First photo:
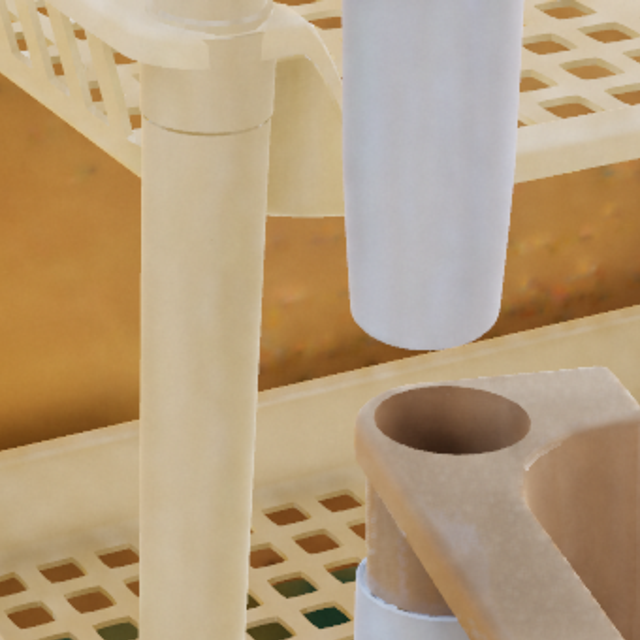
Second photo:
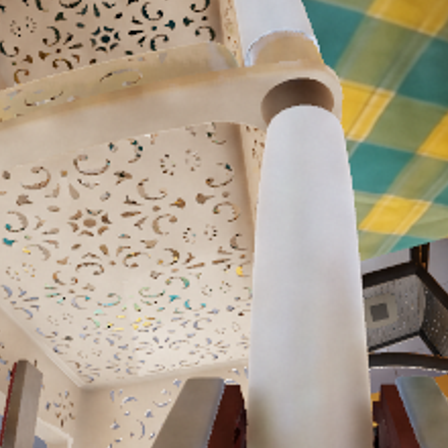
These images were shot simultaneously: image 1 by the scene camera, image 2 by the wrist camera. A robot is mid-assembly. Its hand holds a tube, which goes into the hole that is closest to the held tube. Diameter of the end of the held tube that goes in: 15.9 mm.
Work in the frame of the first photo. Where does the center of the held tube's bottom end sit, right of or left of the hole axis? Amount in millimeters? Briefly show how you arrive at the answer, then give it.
Leading end at (424, 309), hole at (452, 420)
Gap along the axis ≈ 13.2 mm
Pushed straight in, it lands at (418, 425)
Its miss has a component of 34.0 px left
Scale that way ≈ 9.66 px/mm
Offset = 34.0 / 9.66 = 3.5 mm
Answer: left, 3.5 mm
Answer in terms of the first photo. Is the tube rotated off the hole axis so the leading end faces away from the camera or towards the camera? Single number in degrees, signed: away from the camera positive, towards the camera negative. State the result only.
10
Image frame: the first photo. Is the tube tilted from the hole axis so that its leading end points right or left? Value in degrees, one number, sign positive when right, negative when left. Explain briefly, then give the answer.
Leading end at (424, 309)
30 mm back along its center line: (431, 48)
If it were straight, that would be at (441, 26)
The difference has a component of 8.1 px left
At about 10.44 px/mm, that's 8.1 / 10.44 = 0.8 mm
Its rear end leans asin(0.8 / 30) = 2° that way, so its leading end points right
Answer: 2
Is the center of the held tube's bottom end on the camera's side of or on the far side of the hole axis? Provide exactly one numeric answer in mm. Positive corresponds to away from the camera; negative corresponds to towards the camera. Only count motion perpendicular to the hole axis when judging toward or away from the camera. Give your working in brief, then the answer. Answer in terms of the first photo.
The first photo: leading end at (424, 309), hole at (452, 420)
The second photo: leading end at (305, 133), hole at (297, 106)
Let g be the gap along the axis, d the offset away from the first photo's camera, and s the offset to the right in the first photo
s ≈ -3.5 mm
In the first photo it looks 11.0 mm out along the axis: 0.9 g + 0.44 d = 11.0
In the second photo it looks 0.2 mm across the axis (right is positive): 0.88 d - 0.48 s = 0.2
Solving: g = 13.0 mm, d = -1.7 mm
Answer: -1.7
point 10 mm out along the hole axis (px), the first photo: (458, 332)
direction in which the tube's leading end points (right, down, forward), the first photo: [0.03, 0.80, 0.60]
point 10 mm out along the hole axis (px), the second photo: (304, 136)
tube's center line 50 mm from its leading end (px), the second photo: (308, 356)
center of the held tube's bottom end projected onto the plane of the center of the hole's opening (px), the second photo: (295, 93)
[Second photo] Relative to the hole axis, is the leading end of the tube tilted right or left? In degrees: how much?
right, 8 degrees
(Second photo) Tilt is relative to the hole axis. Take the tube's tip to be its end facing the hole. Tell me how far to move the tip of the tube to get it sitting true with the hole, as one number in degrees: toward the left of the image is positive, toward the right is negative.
8°
